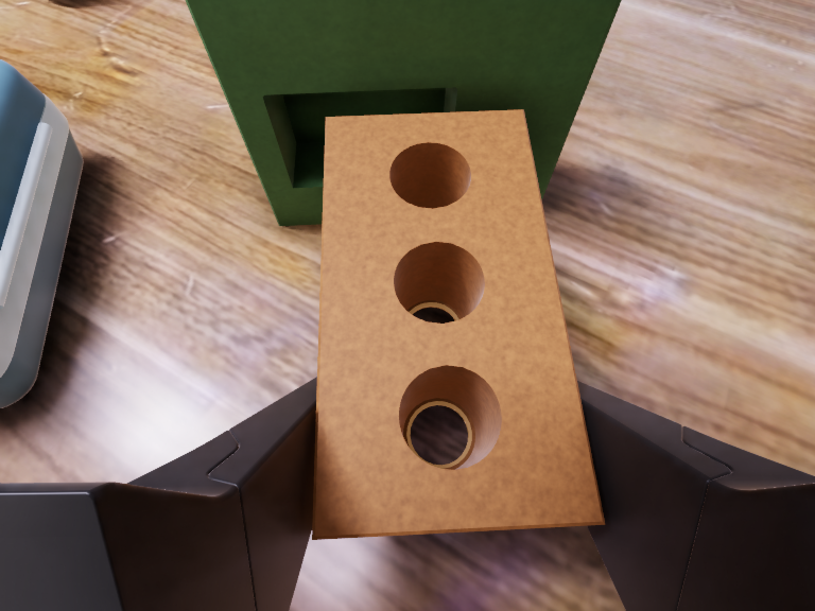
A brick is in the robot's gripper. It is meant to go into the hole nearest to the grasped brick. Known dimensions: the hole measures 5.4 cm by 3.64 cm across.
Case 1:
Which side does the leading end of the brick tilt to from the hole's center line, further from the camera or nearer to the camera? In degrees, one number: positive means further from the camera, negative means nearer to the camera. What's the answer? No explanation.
-5

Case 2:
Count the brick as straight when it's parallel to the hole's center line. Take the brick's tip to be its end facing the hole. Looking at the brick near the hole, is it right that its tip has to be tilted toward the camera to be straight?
No

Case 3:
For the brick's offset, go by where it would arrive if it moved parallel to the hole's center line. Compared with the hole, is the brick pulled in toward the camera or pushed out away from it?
Pulled in

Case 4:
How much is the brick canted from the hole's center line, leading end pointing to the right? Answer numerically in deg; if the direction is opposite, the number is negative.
+1

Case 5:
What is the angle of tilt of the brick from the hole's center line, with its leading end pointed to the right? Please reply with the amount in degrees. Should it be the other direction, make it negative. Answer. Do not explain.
+1

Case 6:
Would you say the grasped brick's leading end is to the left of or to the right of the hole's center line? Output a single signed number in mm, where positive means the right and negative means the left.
+17

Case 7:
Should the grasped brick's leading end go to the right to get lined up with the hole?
No
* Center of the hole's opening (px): x=366, y=143
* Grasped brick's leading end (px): x=423, y=157
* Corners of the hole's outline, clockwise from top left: x=262, y=95, x=457, y=87, x=447, y=180, x=292, y=188
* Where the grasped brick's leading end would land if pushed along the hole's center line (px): x=420, y=132
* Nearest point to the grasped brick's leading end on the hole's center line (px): x=366, y=168
